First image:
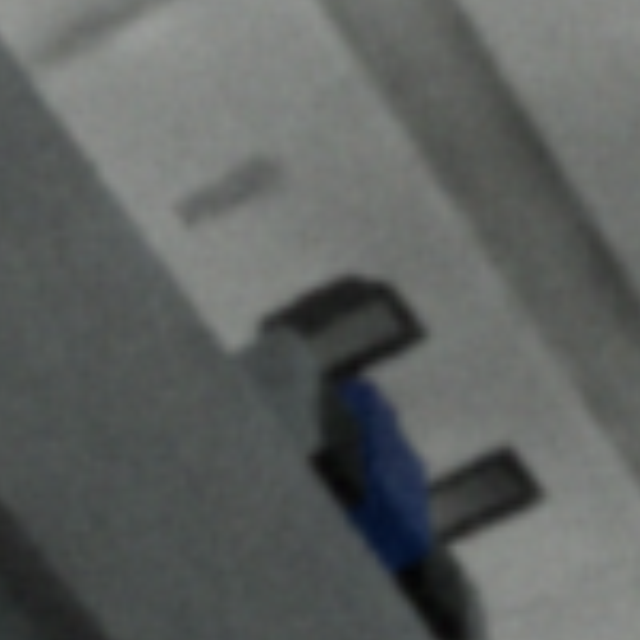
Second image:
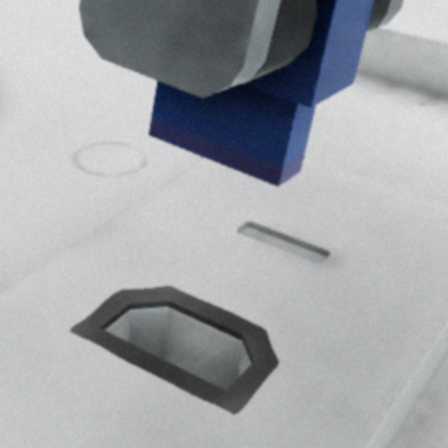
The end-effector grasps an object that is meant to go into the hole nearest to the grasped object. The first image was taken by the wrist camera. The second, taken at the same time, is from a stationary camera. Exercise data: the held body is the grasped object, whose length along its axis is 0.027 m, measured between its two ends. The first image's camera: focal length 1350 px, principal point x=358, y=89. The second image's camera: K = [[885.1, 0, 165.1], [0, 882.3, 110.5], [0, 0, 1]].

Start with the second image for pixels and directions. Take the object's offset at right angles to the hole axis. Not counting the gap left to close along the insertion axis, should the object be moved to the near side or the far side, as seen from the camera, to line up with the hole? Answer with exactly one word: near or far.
near
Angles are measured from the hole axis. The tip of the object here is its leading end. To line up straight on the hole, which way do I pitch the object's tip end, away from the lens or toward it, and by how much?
Away from the lens, 4°
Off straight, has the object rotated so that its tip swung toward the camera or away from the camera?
Toward the camera
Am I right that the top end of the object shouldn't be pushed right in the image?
Yes
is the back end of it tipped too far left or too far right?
right
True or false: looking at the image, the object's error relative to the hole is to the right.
True
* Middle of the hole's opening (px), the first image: x=332, y=335
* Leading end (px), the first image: x=325, y=424
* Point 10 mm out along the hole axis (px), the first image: x=331, y=378
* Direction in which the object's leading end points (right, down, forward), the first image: [0.01, -0.30, 0.95]
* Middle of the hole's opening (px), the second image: x=183, y=337
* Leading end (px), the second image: x=227, y=150
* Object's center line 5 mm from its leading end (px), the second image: x=235, y=110
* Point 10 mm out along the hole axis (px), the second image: x=187, y=270
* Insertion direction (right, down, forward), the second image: [-0.05, 0.91, 0.41]
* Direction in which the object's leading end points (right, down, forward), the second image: [-0.16, 0.92, 0.35]
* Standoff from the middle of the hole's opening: 25.1 mm
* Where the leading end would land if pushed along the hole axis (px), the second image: x=212, y=327
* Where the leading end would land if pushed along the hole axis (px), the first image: x=329, y=310
